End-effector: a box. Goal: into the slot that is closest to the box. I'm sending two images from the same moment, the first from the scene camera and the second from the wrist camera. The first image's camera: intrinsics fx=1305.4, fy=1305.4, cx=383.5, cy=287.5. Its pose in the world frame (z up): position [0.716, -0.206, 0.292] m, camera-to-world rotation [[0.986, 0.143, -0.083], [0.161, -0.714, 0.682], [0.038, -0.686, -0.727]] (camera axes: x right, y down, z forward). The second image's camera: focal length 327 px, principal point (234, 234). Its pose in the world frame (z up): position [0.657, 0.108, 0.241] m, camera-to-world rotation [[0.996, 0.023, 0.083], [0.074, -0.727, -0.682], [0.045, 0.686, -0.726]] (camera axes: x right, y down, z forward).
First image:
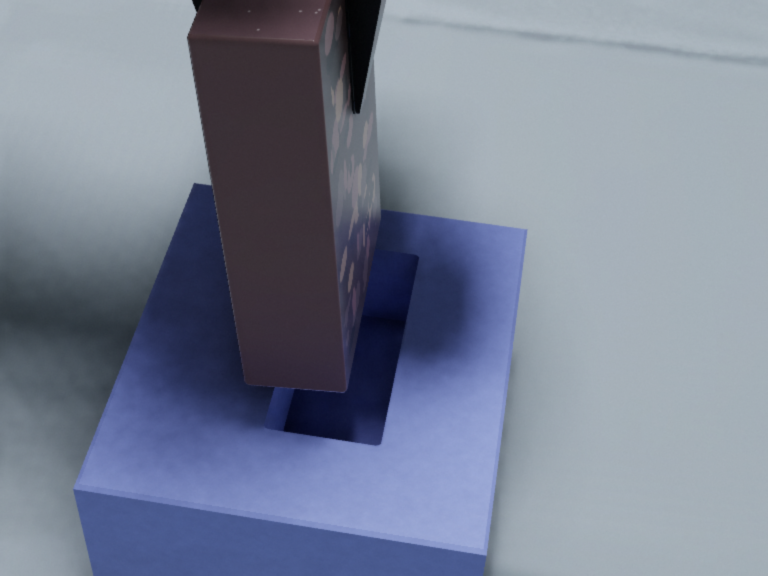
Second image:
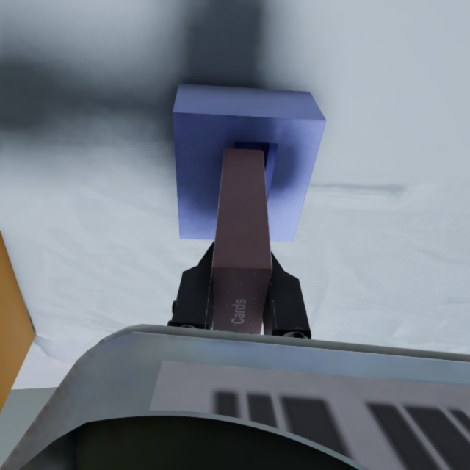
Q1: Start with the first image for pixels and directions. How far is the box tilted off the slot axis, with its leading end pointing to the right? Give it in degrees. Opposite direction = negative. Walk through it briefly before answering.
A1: Leading end at (316, 297)
50 mm back along its center line: (299, 122)
If it were straight, that would be at (317, 125)
The difference has a component of 17.5 px to the left
At about 5.05 px/mm, that's 17.5 / 5.05 = 3.5 mm
Its tail end leans asin(3.5 / 50) = 4° that way, so its leading end points to the right
=> 4

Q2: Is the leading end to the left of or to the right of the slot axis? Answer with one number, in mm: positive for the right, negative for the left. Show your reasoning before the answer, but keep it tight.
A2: Leading end at (316, 297), slot at (346, 336)
Gap along the axis ≈ 9.3 mm
Pushed straight in, it lands at (316, 324)
Its miss has a component of 29.5 px to the left
Scale that way ≈ 4.35 px/mm
Offset = 29.5 / 4.35 = 6.8 mm
=> -6.8

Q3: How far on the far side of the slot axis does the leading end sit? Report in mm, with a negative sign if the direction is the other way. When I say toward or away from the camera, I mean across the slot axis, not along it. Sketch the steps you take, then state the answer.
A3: The first image: leading end at (316, 297), slot at (346, 336)
The second image: leading end at (241, 189), slot at (251, 184)
Let g be the gap along the axis, d the offset away from the first image's camera, and s the offset to the right in the first image
s ≈ -6.8 mm
In the first image it looks 8.7 mm out along the axis: 0.66 g + 0.75 d + 0.01 s = 8.7
In the second image it looks 2.2 mm out along the axis: 0.57 g - 0.82 d + 0.04 s = 2.2
Solving: g = 9.3 mm, d = 3.5 mm
=> 3.5

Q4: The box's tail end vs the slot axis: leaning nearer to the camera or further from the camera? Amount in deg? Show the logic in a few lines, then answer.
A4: If it were straight, the box would be seen about 43° from end-on
It's seen about 44° from end-on
Its tail end leans 44 - 43 = 1° further from the camera, so its leading end points nearer to the camera
=> 1° further

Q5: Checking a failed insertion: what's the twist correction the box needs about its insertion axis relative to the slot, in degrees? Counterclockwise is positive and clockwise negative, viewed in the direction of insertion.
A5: -2°
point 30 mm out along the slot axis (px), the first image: (348, 243)
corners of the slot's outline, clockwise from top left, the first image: (316, 240), (419, 255), (380, 446), (262, 428)
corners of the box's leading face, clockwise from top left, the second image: (224, 147), (263, 149), (255, 223), (222, 222)
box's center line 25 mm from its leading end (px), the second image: (240, 214)
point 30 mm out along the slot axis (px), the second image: (255, 213)
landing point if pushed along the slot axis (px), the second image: (240, 180)

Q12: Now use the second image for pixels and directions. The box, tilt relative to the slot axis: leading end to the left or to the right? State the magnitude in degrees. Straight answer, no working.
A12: 4° right

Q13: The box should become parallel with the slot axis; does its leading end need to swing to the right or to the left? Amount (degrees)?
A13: 4° left
